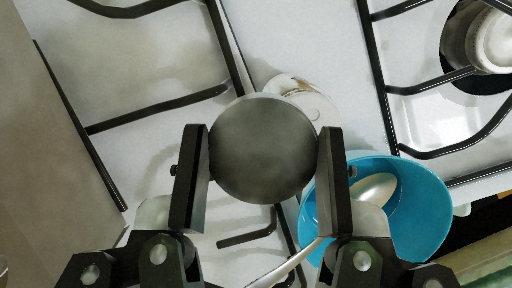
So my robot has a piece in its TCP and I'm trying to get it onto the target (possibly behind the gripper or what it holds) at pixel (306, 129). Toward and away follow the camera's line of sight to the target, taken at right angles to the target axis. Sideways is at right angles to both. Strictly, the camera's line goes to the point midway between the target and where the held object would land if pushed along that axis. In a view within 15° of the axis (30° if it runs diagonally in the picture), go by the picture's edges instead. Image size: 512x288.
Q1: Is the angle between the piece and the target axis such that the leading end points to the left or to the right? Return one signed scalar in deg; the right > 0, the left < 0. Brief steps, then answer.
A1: Leading end at (262, 143)
10 mm back along its center line: (262, 152)
If it were straight, that would be at (262, 152)
The difference has a component of 0.5 px to the left
At about 2.49 px/mm, that's 0.5 / 2.49 = 0.2 mm
Its rear end leans asin(0.2 / 10) = 1° that way, so its leading end points to the right
Final answer: +1
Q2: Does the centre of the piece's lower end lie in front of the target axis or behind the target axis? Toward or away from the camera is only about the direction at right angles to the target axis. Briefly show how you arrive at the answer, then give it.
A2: Leading end at (262, 143), target at (306, 129)
Gap along the axis ≈ 25.4 mm
Pushed straight on, it lands at (260, 127)
Its miss has a component of 17.6 px toward the viewer
Scale that way ≈ 1.82 px/mm
Offset = 17.6 / 1.82 = 9.7 mm
Final answer: In front
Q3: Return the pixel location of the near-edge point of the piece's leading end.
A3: (243, 95)
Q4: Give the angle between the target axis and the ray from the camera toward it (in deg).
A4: 20
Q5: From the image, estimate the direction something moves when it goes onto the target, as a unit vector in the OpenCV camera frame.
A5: [-0.01, -0.33, 0.94]
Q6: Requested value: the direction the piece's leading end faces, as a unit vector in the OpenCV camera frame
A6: [0.01, -0.33, 0.94]
